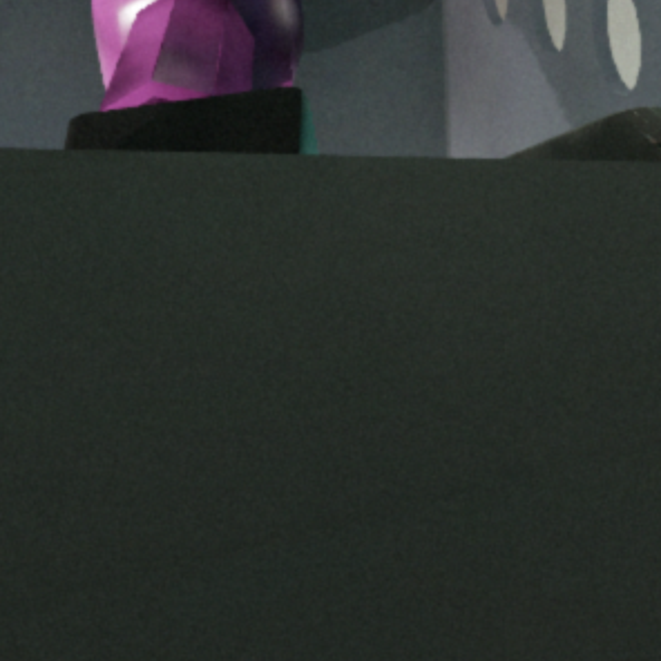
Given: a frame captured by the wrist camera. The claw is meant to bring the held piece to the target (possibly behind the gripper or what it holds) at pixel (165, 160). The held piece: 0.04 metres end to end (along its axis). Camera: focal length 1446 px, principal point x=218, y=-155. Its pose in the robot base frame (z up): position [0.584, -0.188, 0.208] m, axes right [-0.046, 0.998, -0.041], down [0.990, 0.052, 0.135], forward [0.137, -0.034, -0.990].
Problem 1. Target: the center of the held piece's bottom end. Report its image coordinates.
x=205, y=207

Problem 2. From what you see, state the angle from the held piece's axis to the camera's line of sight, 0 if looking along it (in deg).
32

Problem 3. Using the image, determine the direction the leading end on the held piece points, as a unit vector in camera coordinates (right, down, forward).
[0.05, -0.30, 0.95]

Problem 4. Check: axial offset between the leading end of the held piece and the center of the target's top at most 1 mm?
No

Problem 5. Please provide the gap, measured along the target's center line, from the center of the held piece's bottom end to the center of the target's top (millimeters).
15.5

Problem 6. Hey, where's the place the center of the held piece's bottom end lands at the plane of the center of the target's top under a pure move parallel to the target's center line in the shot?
x=213, y=143

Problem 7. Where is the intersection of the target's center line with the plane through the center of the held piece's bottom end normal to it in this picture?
x=150, y=227

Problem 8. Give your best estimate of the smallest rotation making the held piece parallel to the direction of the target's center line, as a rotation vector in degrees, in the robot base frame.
[0, -10, 0]

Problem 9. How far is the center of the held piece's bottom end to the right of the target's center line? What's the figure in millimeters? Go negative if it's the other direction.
4.1

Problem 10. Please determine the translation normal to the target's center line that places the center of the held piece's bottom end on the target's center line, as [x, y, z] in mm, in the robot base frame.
[1.9, -4.4, 0.0]

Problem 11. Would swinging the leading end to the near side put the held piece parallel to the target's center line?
No

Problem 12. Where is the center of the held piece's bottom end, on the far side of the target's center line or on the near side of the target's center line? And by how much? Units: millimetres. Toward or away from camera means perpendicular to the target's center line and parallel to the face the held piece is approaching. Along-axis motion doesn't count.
2.4 mm to the near side
